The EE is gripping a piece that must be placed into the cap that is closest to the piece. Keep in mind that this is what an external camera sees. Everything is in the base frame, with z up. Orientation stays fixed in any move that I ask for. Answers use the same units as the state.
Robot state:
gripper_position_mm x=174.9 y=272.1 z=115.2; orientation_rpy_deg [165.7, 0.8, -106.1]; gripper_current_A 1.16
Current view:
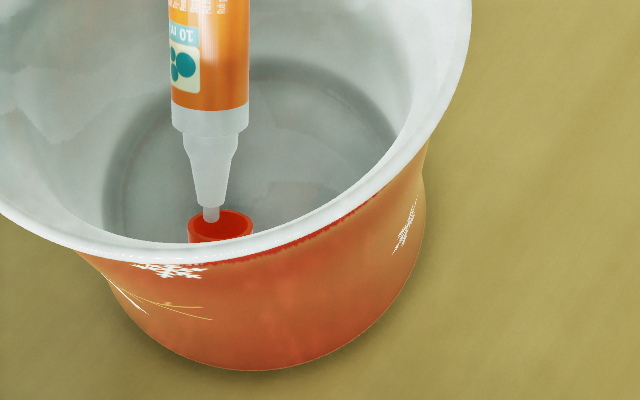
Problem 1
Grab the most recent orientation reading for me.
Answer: [165.7, 0.8, -106.1]
